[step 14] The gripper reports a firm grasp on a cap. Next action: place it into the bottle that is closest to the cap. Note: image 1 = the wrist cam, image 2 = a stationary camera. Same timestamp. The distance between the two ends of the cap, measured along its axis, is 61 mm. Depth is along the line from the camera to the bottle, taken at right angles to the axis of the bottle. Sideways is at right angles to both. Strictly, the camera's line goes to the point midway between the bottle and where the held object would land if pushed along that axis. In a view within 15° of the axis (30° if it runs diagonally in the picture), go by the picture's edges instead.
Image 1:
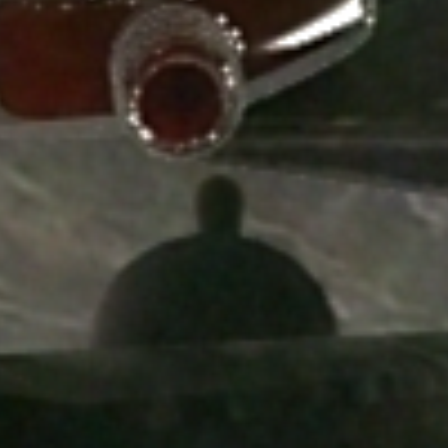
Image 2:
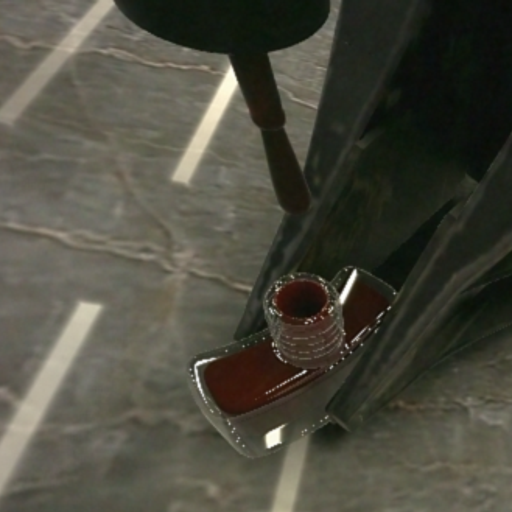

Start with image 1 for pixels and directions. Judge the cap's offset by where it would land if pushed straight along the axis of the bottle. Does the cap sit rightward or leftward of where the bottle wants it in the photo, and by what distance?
Rightward, 1.7 mm

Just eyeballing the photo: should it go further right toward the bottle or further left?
It should go further left.

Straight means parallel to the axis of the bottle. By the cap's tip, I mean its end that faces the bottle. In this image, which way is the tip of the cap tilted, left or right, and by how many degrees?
Right, 5.4 degrees

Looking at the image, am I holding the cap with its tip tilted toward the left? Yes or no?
No
